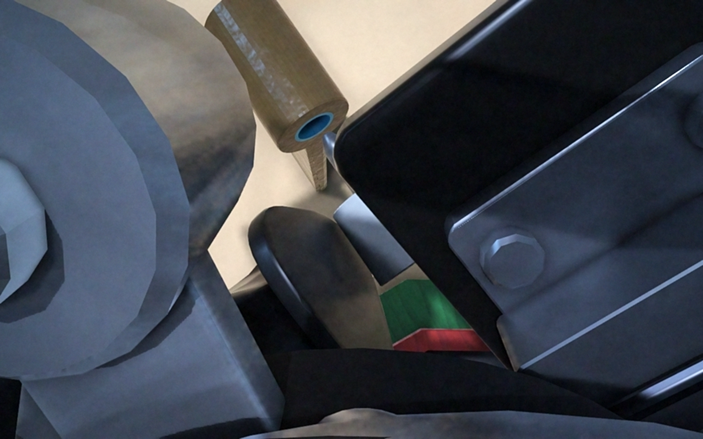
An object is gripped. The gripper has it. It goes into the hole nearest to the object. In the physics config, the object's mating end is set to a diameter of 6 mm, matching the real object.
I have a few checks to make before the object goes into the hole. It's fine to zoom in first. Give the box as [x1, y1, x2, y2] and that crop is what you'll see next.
[250, 60, 350, 160]
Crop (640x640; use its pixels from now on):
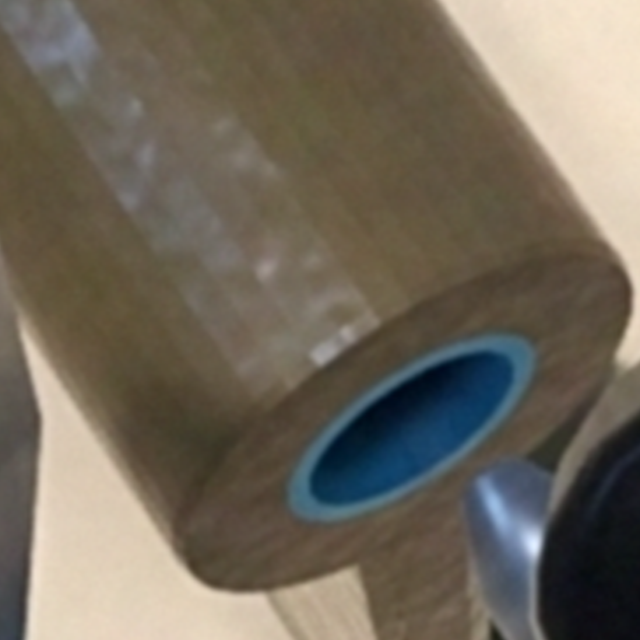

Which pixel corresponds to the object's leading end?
(488, 475)

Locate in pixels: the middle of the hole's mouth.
(412, 429)

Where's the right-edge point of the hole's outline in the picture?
(512, 360)

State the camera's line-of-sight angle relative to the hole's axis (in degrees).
69°

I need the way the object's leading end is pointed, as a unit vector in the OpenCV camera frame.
[-0.56, -0.81, 0.14]

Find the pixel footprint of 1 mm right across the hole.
25.0

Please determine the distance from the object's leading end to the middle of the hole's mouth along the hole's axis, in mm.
6.2 mm

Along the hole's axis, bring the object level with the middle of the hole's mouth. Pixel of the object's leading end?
(401, 348)

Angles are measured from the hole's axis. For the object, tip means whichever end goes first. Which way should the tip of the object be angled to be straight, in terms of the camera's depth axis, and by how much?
Away from the camera, 4°

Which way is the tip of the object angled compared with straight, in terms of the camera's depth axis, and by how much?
Toward the camera, 4°

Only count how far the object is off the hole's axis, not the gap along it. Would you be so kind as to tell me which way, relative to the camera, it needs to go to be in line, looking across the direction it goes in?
Away from the camera

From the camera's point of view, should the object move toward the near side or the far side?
Toward the far side.
